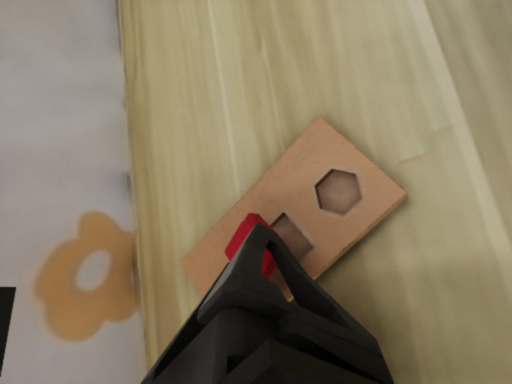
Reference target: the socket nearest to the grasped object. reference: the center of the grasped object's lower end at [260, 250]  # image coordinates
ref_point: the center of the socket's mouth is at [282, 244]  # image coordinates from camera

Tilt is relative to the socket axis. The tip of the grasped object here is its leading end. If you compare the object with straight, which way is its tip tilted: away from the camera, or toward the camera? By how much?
Toward the camera, 16.2 degrees
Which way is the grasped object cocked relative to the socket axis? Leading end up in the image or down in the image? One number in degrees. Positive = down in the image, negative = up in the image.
1.7
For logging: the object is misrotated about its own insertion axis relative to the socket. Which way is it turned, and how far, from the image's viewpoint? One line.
counterclockwise 8.0 degrees
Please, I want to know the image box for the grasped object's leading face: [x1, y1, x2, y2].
[235, 213, 290, 288]
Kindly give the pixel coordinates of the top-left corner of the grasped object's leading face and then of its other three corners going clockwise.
[259, 213], [290, 247], [262, 288], [235, 252]
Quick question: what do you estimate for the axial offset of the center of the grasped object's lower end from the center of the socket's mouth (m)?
0.0353 m
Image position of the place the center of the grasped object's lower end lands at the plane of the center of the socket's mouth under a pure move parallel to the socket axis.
[282, 248]
